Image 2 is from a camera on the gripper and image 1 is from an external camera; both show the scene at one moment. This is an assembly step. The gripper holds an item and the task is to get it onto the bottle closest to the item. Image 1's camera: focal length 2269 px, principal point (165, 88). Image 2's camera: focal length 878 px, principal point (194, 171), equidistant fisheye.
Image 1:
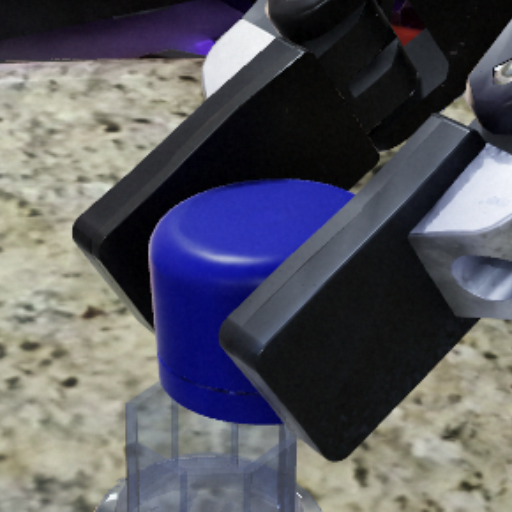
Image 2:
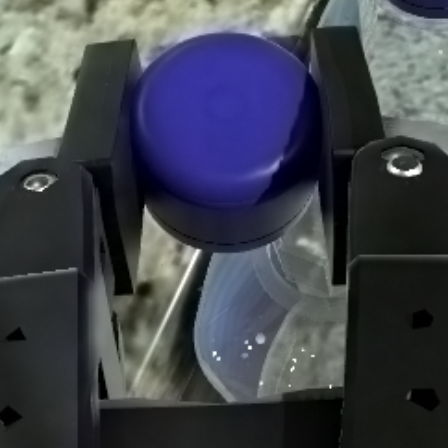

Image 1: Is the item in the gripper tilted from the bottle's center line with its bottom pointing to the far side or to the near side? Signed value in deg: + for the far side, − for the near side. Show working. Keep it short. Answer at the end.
If it were straight, the item would be seen about 54° from end-on
It's seen about 62° from end-on
Its top leans 62 - 54 = 8° to the far side, so its bottom points to the near side
So: -8
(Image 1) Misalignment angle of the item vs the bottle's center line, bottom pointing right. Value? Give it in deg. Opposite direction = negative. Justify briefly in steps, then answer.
Bottom at (276, 368)
20 mm back along its center line: (266, 220)
If it were straight, that would be at (281, 232)
The difference has a component of 15.0 px left
At about 8.32 px/mm, that's 15.0 / 8.32 = 1.8 mm
Its top leans asin(1.8 / 20) = 5° that way, so its bottom points right
So: 5
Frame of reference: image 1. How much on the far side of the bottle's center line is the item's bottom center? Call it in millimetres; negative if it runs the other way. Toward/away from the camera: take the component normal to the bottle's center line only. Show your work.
Image 1: bottom at (276, 368), bottle at (210, 420)
Image 2: bottom at (227, 169), bottle at (325, 203)
Let g be the gap along the axis, d the offset away from image 1's camera, and s the offset to the right in image 1
s ≈ 8.2 mm
In image 1 it looks 6.6 mm out along the axis: 0.79 g + 0.61 d - 0.01 s = 6.6
In image 2 it looks 8.5 mm out along the axis: 0.41 g - 0.57 d - 0.71 s = 8.5
Solving: g = 17.9 mm, d = -12.2 mm
So: -12.2
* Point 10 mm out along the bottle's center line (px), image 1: (211, 358)
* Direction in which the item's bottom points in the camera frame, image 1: [0.08, 0.93, 0.35]
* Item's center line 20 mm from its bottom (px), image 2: (225, 107)
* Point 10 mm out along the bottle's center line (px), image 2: (320, 179)
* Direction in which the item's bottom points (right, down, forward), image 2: [0.04, 0.45, 0.89]
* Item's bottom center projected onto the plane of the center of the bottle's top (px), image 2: (244, 213)
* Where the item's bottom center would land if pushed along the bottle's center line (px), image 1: (272, 481)
